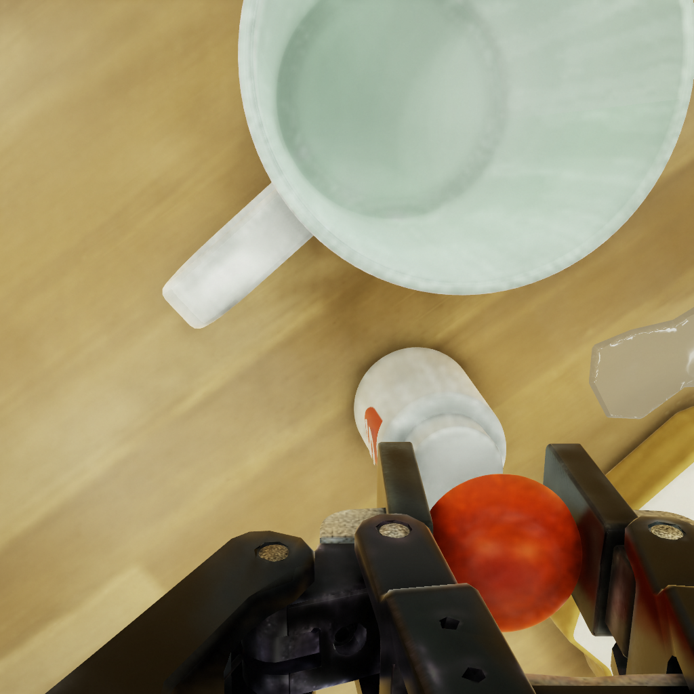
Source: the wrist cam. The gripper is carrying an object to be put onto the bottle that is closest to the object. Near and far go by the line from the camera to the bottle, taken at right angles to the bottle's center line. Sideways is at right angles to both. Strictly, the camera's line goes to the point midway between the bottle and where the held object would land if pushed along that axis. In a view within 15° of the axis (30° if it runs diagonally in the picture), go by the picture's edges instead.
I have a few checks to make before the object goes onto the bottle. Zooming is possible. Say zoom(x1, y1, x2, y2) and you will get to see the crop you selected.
zoom(370, 380, 670, 680)
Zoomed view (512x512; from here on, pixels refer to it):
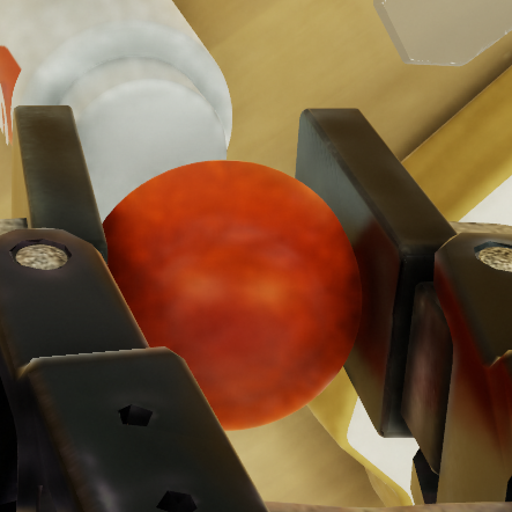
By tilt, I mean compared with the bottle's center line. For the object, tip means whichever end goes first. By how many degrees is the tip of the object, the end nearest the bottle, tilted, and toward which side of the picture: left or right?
5.9° to the right
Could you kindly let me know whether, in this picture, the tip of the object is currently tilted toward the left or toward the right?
The tip is tilted toward the right.
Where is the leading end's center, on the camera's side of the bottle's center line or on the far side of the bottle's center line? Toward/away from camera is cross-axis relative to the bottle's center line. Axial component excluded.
Far side
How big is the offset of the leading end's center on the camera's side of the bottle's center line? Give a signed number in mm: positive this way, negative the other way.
-2
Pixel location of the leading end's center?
(215, 280)
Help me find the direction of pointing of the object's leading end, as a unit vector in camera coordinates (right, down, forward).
[-0.02, -0.28, 0.96]
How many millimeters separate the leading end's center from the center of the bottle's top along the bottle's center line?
29 mm
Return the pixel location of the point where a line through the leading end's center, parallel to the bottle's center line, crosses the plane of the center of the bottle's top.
(151, 174)
